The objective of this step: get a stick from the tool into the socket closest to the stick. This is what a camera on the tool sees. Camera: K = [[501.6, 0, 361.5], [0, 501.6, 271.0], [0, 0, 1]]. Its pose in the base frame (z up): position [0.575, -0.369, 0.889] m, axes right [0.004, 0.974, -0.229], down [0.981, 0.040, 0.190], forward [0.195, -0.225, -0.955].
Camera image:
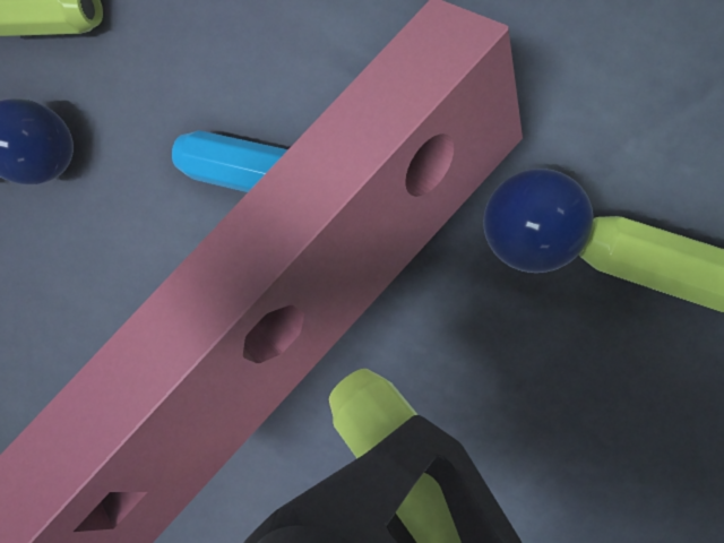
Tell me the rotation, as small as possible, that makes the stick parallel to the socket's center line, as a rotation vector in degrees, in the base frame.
[-1, -2, 5]

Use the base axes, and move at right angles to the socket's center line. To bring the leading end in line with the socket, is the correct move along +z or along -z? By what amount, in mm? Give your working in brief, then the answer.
Move right ≈ -5.6 mm, along [-0.61, 0.64, -0.47]
Move farther from the camera ≈ -13.1 mm, along [0.65, 0.06, -0.76]
z: -5.6 × -0.47 + -13.1 × -0.76 = 12.6 mm
Answer: 12.6 mm +z

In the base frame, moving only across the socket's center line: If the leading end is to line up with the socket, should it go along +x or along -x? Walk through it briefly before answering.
Move right ≈ -5.6 mm, along [-0.61, 0.64, -0.47]
Move farther from the camera ≈ -13.1 mm, along [0.65, 0.06, -0.76]
x: -5.6 × -0.61 + -13.1 × 0.65 = -5.1 mm
Answer: -x

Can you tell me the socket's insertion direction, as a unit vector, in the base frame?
[-0.45, -0.77, -0.45]

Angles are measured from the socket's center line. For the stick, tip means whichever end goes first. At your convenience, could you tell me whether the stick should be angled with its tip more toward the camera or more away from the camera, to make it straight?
Away

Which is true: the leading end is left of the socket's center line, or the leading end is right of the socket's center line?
right

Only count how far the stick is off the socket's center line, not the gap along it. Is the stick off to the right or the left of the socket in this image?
The right

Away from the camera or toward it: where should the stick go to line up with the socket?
Toward it

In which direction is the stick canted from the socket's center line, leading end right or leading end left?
right

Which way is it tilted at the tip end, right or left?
right
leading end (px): (348, 385)
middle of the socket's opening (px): (274, 334)
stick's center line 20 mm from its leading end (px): (394, 444)
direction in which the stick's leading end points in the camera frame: [-0.59, -0.64, 0.49]
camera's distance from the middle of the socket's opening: 13.9 cm
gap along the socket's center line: 20.0 mm
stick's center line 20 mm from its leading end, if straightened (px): (398, 438)
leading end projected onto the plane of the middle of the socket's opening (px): (305, 339)
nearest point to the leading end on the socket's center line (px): (319, 385)
